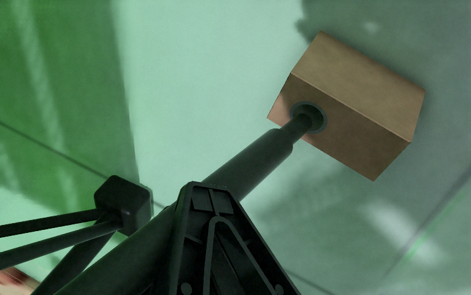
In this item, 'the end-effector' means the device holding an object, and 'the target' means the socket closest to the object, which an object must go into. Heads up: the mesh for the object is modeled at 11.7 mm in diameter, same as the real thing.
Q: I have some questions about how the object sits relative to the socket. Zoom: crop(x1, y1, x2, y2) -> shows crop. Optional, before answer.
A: crop(230, 60, 360, 190)
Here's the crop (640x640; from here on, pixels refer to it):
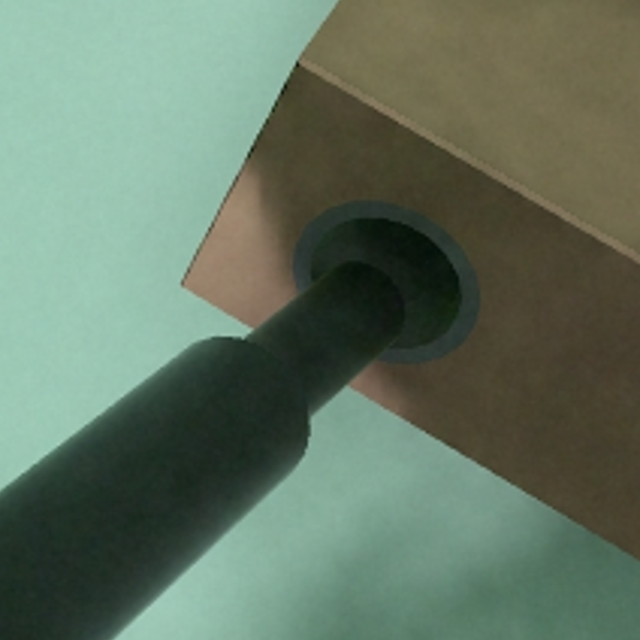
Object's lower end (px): (363, 304)
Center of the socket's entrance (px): (384, 284)
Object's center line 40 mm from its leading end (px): (123, 507)
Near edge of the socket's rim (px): (416, 229)
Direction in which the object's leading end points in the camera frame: [0.52, -0.38, 0.77]
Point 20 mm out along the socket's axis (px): (297, 436)
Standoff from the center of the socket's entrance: 1 mm
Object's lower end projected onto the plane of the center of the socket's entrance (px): (368, 295)
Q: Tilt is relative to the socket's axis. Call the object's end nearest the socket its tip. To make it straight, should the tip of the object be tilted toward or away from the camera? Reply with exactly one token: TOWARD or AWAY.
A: TOWARD
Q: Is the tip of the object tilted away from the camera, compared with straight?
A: Yes
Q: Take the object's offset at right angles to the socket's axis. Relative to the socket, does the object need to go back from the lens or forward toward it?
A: Forward toward the lens, 2 mm.
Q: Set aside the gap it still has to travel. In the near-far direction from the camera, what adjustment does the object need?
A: Move it nearer the camera.
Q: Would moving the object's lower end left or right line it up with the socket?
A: Right
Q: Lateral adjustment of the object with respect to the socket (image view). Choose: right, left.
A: Right
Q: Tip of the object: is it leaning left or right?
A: Right.
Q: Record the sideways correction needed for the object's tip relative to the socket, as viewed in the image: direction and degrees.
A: Left, 10°
